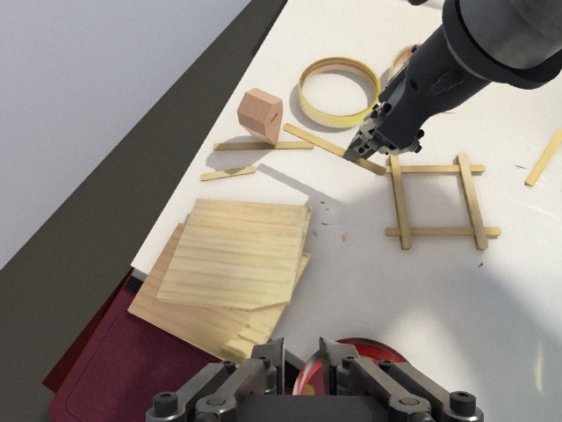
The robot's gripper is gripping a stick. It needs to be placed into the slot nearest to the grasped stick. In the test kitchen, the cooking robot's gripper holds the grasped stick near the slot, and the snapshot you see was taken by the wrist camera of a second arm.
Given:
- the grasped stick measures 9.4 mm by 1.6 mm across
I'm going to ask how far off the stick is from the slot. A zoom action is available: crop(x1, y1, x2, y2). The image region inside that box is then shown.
crop(250, 80, 350, 180)
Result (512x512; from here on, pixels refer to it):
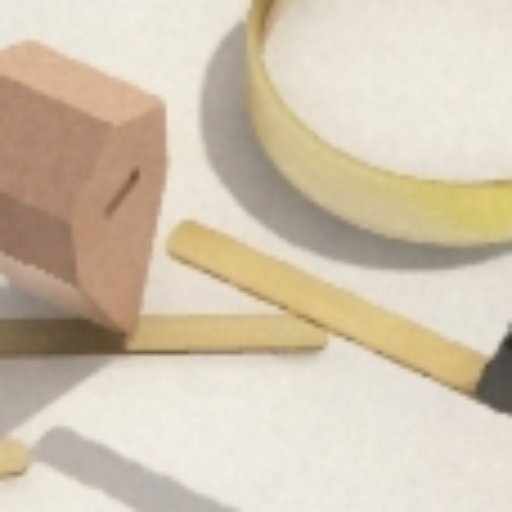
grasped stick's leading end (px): (172, 234)
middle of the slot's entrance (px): (121, 194)
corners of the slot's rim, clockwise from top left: (137, 166), (138, 180), (106, 222), (104, 208)
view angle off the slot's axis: 68°
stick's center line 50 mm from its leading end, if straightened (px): (392, 336)
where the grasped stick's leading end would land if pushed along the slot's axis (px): (123, 211)

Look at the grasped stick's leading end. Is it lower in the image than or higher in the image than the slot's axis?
lower

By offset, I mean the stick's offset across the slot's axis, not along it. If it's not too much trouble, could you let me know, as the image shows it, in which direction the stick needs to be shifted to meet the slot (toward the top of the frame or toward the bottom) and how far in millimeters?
Toward the top of the frame, 3 mm

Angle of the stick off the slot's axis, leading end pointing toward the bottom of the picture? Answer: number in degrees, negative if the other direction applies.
0

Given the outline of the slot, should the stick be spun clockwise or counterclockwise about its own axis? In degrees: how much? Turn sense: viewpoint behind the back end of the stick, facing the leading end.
Hard to tell from this view: somewhere between 27° clockwise and 17° counterclockwise. A closer look or another angle would help.

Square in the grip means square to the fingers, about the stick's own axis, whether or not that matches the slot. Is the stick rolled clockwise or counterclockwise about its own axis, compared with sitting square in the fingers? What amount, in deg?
Unclear from this view: probably between 28° clockwise and 16° counterclockwise. A closer look or another angle would help.

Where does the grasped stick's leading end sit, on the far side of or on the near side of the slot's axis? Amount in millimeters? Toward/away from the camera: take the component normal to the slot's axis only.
Can't tell exactly from this view: probably between 0 mm and 11 mm to the far side. A closer look or another angle would help.

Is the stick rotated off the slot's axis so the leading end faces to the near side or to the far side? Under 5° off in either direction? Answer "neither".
neither
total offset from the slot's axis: 5 mm
